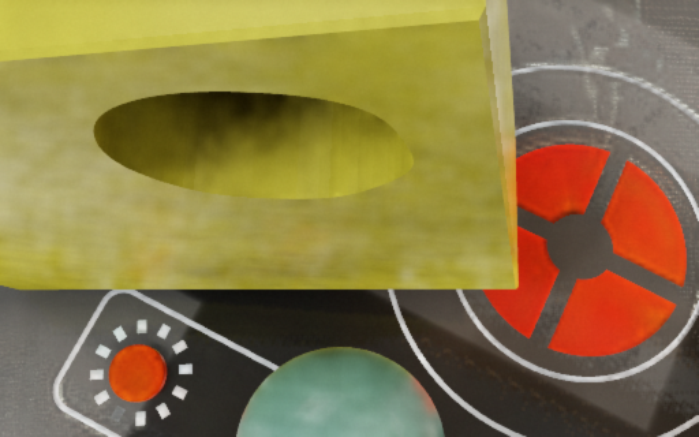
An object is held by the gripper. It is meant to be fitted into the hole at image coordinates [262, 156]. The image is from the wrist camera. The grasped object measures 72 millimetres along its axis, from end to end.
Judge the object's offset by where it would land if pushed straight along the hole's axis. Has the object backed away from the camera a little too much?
Yes
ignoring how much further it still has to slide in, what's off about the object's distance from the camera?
it's too far
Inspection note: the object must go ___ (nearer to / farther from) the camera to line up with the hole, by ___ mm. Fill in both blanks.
Nearer to, 18 mm
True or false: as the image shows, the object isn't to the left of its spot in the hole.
True
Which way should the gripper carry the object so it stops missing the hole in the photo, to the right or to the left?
It should carry it to the left.
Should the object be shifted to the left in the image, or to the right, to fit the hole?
It should be shifted to the left.
